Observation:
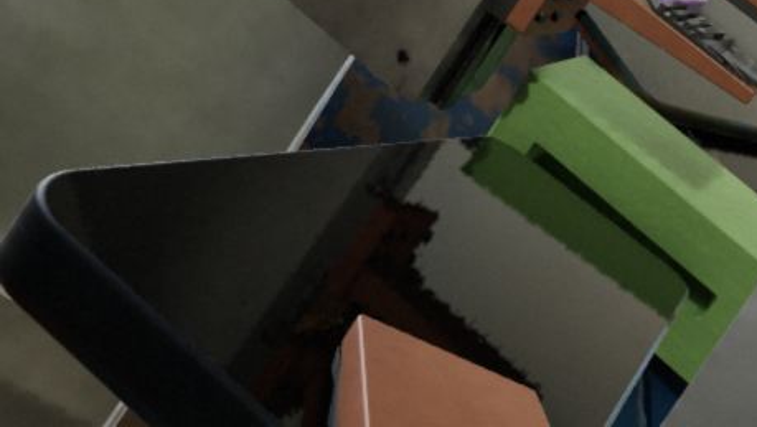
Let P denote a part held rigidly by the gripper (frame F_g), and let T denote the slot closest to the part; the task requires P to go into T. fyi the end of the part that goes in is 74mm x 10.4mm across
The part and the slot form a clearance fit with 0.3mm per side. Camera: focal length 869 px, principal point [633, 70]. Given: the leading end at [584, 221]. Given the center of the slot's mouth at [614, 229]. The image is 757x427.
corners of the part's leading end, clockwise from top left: [512, 144], [679, 272], [658, 301], [493, 172]
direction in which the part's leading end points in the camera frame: [0.19, 0.05, 0.98]
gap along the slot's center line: 15 mm
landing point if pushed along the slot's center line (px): [602, 208]
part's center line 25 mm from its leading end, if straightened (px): [547, 247]
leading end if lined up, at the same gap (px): [596, 244]

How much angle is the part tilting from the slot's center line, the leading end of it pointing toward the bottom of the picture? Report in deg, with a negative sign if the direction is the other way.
+10

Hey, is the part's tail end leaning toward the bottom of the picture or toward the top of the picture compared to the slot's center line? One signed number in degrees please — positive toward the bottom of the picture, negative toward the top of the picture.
-10

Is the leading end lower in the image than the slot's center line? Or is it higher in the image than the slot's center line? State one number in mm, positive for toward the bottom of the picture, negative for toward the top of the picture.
-7

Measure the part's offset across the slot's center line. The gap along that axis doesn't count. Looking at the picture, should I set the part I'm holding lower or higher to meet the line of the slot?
lower

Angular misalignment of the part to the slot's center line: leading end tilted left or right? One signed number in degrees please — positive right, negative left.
-9

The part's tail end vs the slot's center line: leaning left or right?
right

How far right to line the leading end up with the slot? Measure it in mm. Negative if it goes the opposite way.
+4

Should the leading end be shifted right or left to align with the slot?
right

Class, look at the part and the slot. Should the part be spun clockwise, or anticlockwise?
clockwise

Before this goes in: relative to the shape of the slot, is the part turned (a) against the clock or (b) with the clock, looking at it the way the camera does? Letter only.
a
